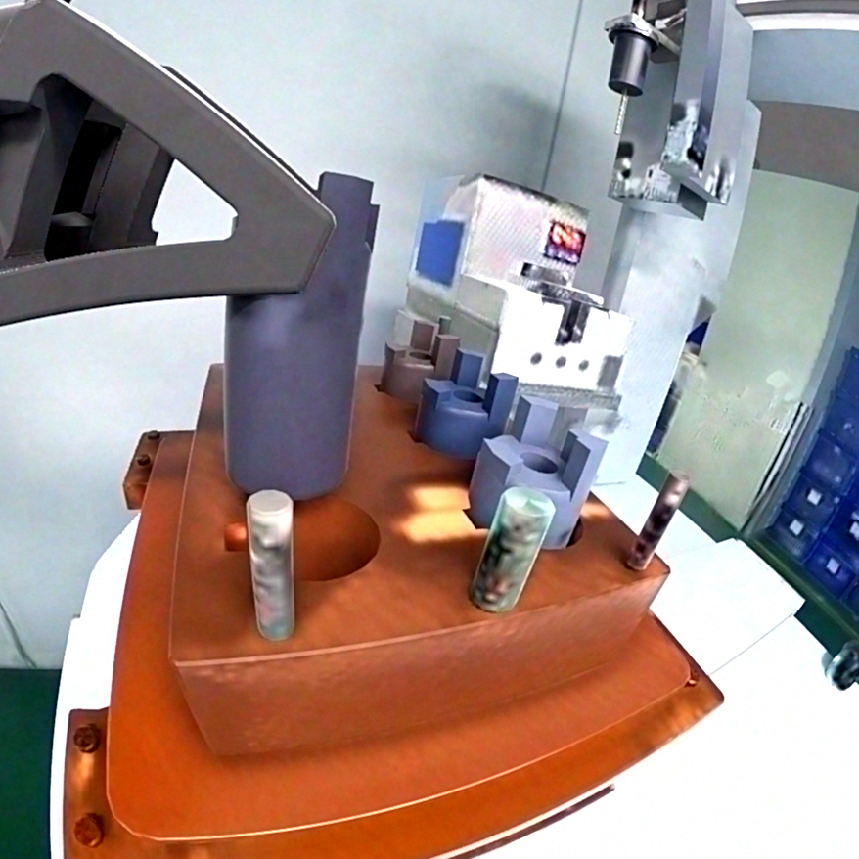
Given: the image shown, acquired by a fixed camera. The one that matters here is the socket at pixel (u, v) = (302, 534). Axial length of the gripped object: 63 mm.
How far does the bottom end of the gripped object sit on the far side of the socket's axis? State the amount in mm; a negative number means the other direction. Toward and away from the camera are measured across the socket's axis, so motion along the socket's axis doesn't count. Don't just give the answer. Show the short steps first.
Lower end at [286, 469], socket at [302, 534]
Gap along the axis ≈ 5.9 mm
Pushed straight in, it lands at [286, 490]
Its miss has a component of 42.8 px to the far side
Scale that way ≈ 2.66 px/mm
Offset = 42.8 / 2.66 = 16.1 mm
Final answer: +16.1
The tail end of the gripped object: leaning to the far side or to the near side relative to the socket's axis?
far side
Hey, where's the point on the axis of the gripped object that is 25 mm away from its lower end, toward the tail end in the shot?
[290, 362]
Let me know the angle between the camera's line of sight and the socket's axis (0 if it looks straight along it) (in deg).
51°
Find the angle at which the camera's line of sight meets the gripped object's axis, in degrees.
63°
